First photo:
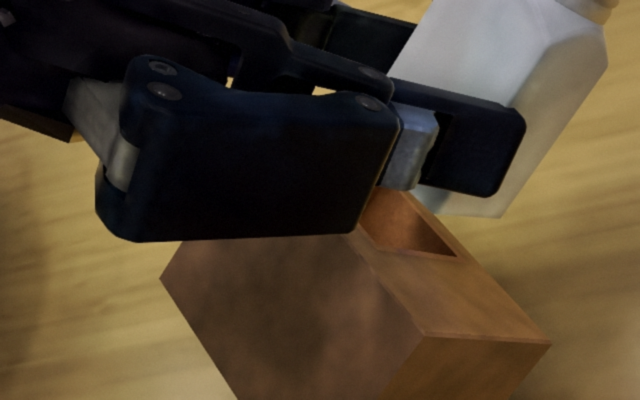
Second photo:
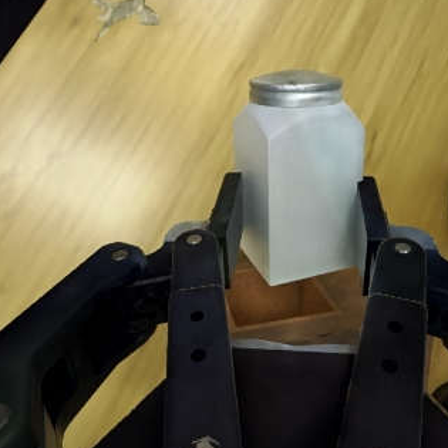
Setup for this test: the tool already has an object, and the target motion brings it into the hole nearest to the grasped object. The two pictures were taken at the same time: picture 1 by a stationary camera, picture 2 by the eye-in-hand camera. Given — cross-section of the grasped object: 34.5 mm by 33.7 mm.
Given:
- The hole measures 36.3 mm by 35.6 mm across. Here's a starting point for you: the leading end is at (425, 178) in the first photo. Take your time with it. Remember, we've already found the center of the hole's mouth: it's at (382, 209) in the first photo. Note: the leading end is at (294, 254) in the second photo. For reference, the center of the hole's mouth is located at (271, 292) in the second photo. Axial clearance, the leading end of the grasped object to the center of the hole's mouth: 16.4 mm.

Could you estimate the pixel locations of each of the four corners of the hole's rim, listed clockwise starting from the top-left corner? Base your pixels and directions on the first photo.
(305, 160), (386, 178), (458, 257), (377, 244)
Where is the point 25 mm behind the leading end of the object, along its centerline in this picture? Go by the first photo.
(476, 101)
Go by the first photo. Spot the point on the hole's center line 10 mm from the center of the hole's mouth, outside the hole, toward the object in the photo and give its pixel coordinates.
(402, 180)
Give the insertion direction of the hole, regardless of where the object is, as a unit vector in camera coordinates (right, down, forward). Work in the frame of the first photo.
[-0.52, 0.78, 0.35]
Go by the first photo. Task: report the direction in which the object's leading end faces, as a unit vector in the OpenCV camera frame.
[-0.50, 0.79, 0.35]
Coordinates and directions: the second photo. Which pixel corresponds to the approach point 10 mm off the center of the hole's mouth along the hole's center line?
(272, 268)
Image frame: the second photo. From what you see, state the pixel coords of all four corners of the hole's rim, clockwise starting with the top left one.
(217, 275), (299, 264), (334, 311), (236, 327)
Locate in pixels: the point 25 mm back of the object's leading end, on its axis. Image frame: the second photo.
(295, 192)
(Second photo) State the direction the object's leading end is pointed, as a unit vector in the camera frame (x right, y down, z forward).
[0.02, 0.96, 0.29]
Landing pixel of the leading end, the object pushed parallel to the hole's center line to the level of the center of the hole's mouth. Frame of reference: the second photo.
(293, 293)
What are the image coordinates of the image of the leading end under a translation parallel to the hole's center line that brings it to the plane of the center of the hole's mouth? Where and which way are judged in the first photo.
(391, 225)
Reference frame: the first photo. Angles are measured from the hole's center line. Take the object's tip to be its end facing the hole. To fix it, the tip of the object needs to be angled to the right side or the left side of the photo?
It needs to be angled to the left side.
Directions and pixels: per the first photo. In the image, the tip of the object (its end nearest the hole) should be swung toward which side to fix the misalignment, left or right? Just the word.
left
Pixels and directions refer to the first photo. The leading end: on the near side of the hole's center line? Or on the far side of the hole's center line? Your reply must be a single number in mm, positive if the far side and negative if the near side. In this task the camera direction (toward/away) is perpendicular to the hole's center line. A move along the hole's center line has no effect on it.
-7.0
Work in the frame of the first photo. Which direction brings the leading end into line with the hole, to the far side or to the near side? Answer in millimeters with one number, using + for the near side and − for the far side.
-7.0
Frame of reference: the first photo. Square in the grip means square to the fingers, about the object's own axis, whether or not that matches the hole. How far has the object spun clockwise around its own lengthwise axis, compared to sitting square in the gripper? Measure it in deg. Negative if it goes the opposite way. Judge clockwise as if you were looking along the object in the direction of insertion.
-27
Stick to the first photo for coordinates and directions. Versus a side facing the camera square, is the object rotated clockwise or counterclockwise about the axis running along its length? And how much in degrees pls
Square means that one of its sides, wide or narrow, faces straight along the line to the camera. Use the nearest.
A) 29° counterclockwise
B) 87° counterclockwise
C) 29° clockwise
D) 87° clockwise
C
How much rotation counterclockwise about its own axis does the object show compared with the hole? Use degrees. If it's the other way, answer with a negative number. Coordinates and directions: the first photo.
6
